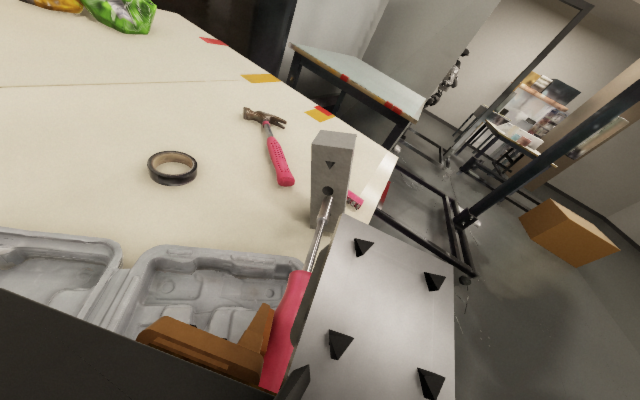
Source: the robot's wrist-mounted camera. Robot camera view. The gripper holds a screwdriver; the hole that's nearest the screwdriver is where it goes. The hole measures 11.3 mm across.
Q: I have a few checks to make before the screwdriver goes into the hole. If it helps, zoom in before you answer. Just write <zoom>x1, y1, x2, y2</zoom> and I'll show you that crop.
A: <zoom>280, 150, 380, 250</zoom>
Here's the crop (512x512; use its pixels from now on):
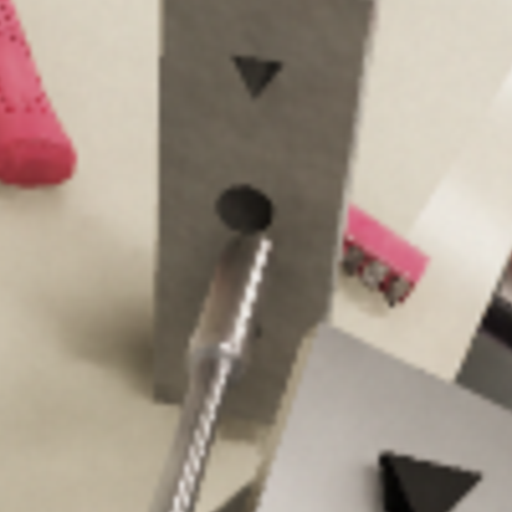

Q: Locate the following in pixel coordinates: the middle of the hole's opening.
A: (245, 210)

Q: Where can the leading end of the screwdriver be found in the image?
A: (249, 255)

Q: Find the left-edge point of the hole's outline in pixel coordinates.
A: (217, 201)

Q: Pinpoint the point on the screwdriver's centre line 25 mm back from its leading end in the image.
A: (224, 338)

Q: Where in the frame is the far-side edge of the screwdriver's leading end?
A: (242, 276)

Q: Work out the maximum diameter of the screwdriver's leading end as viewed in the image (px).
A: 54

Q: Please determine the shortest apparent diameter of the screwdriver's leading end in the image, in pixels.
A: 43

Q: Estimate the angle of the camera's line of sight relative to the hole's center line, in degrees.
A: 36

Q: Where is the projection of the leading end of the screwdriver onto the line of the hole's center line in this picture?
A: (235, 236)

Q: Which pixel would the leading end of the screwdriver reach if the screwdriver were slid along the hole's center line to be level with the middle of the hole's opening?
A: (258, 229)

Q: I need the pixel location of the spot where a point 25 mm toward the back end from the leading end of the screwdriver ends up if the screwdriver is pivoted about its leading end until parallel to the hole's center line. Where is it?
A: (221, 343)

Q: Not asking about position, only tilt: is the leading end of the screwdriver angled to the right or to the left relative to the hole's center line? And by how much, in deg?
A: 0 degrees

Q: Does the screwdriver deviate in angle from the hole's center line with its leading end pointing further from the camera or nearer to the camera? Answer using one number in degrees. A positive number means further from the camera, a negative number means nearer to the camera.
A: 3

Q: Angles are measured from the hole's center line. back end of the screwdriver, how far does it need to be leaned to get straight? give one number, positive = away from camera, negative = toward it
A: +3°

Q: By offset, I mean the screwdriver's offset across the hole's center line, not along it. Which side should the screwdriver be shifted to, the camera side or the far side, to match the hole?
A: The camera side, 3.3 mm.

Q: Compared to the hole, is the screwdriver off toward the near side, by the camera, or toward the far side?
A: Toward the far side, 3.3 mm.
